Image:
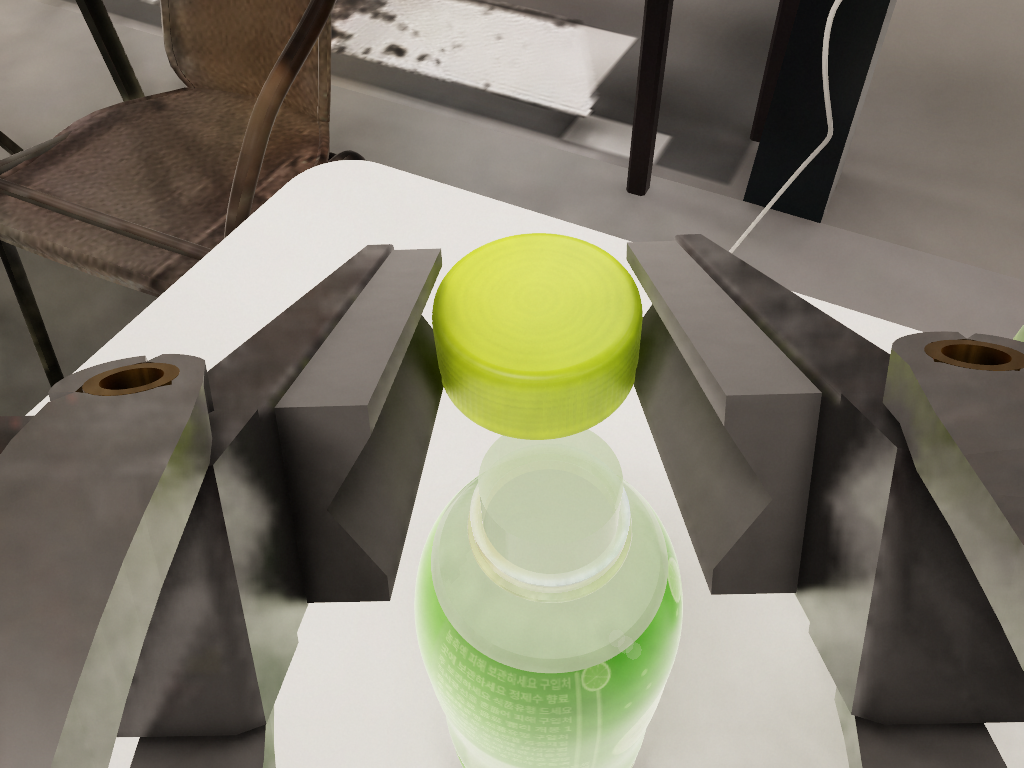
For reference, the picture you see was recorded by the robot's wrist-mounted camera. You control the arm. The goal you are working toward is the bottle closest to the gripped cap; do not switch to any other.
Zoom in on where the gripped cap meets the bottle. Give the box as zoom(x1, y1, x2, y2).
zoom(340, 190, 740, 590)
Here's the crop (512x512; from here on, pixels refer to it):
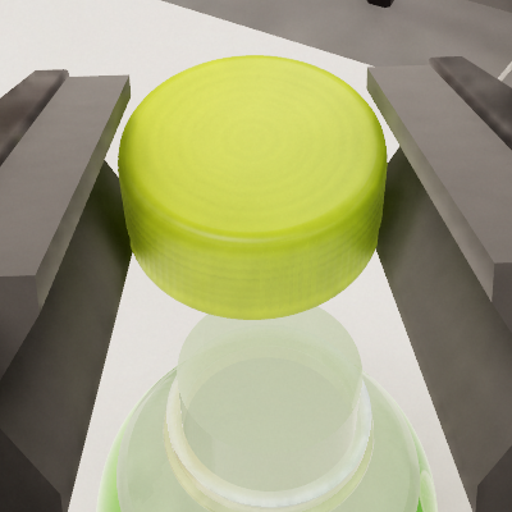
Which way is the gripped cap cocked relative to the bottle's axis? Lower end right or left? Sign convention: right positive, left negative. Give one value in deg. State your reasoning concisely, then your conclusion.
Lower end at (253, 214)
10 mm back along its center line: (251, 157)
If it were straight, that would be at (253, 156)
The difference has a component of 1.3 px left
At about 8.94 px/mm, that's 1.3 / 8.94 = 0.1 mm
Its back end leans asin(0.1 / 10) = 1° that way, so its lower end points right
Answer: 1
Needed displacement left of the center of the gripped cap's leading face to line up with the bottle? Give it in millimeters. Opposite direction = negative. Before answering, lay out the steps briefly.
Lower end at (253, 214), bottle at (269, 369)
Gap along the axis ≈ 26.7 mm
Pushed straight on, it lands at (253, 337)
Its miss has a component of 16.0 px left
Scale that way ≈ 7.15 px/mm
Offset = 16.0 / 7.15 = 2.2 mm
Answer: -2.2
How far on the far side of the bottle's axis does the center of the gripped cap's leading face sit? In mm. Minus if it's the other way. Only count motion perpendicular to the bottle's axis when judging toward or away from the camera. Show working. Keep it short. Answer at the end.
Lower end at (253, 214), bottle at (269, 369)
Gap along the axis ≈ 26.7 mm
Pushed straight on, it lands at (253, 337)
Its miss has a component of 32.1 px away from the camera
Scale that way ≈ 6.07 px/mm
Offset = 32.1 / 6.07 = 5.3 mm
Answer: 5.3
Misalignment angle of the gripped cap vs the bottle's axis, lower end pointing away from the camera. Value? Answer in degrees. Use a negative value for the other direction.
1
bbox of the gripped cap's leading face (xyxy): [127, 124, 381, 320]
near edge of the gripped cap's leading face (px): (251, 320)
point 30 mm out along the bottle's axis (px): (272, 231)
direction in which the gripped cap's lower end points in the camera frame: [0.04, 0.61, 0.79]
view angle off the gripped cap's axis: 40°
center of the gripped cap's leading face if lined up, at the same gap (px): (271, 249)
